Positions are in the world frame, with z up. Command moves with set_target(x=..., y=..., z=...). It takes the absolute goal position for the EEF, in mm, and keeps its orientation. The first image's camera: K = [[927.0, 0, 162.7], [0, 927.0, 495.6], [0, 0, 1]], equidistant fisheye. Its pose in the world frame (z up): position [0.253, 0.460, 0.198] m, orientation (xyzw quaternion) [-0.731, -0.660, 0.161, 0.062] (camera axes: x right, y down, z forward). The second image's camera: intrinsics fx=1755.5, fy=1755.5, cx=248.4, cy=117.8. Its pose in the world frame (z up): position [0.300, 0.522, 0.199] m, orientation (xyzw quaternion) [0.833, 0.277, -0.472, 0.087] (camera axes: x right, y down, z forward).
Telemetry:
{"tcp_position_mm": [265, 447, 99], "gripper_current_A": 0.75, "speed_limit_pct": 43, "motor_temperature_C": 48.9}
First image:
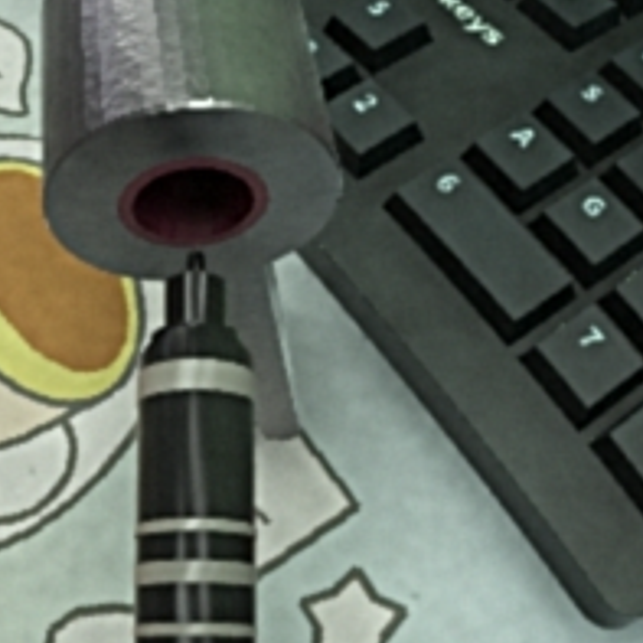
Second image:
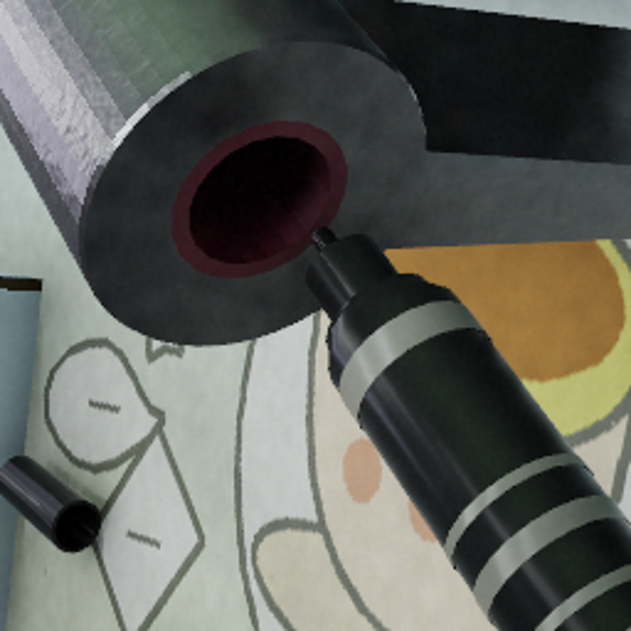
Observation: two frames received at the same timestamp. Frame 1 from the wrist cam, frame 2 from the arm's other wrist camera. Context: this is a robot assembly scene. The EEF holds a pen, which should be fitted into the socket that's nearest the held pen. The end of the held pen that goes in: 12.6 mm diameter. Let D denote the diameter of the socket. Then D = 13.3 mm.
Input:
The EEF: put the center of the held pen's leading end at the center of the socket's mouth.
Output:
set_target(x=262, y=448, z=104)
